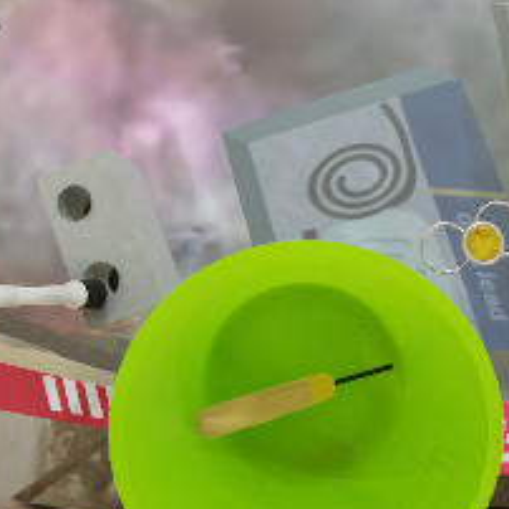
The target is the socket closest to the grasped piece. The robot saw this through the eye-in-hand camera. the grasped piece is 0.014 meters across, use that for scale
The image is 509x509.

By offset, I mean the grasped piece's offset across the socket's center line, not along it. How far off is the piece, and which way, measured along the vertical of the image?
6 mm toward the bottom
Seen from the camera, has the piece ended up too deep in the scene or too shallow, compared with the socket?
Too deep
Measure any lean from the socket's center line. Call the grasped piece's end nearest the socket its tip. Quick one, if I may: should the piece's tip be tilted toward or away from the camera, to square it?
Away
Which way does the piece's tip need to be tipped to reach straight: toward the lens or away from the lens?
Away from the lens, by 15°.
